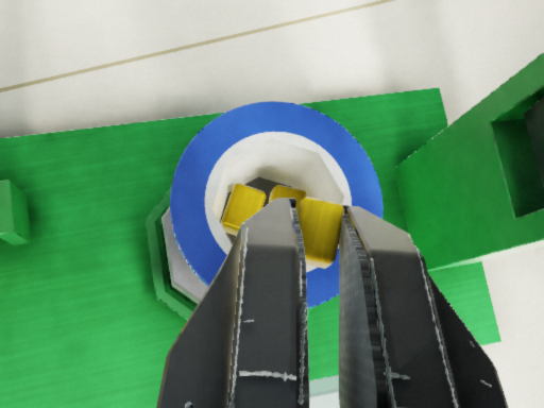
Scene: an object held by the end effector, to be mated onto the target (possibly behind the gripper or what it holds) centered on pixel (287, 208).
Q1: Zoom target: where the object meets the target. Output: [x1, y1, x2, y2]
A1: [180, 120, 440, 380]
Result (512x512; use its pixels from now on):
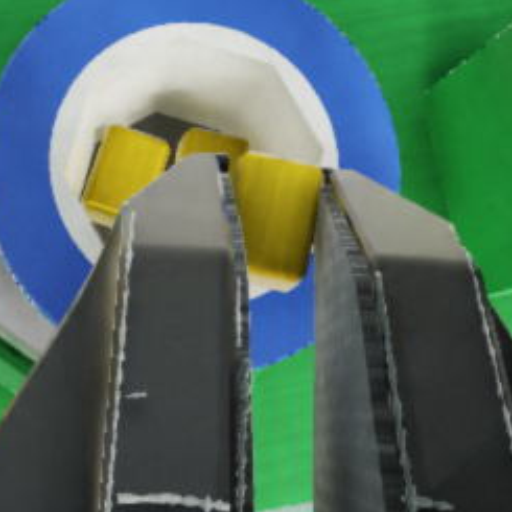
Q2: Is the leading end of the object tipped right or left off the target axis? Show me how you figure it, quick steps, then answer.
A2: Leading end at (264, 230)
10 mm back along its center line: (275, 209)
If it were straight, that would be at (290, 211)
The difference has a component of 15.0 px left
At about 11.28 px/mm, that's 15.0 / 11.28 = 1.3 mm
Its back end leans asin(1.3 / 10) = 7° that way, so its leading end points right
So: right
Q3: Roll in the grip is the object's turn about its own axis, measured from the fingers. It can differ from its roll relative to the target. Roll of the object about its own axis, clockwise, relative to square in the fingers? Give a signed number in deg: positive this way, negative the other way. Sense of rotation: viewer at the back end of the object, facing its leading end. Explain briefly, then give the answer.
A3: Across its leading end, its midline runs from (223, 221) to (306, 239)
Square in the fingers, that would run from (222, 227) to (307, 232)
So it's rolled about 9° clockwise
So: 9
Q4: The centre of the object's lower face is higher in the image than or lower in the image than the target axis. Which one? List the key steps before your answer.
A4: Leading end at (264, 230), target at (213, 174)
Gap along the axis ≈ 26.3 mm
Pushed straight on, it lands at (215, 266)
Its miss has a component of 92.1 px down in the image
Scale that way ≈ 8.43 px/mm
Offset = 92.1 / 8.43 = 10.9 mm
So: lower
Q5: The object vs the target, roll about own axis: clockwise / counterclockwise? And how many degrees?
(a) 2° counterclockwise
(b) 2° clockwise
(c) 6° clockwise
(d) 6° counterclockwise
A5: b
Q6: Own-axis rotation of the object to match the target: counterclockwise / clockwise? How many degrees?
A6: counterclockwise, 2°
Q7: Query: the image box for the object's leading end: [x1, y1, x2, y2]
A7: [211, 166, 316, 295]
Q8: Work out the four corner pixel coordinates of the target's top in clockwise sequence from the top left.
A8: (187, 122), (253, 136), (238, 226), (171, 212)
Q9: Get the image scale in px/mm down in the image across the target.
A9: 8.3
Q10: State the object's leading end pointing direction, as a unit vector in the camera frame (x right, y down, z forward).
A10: [-0.02, 0.23, 0.97]
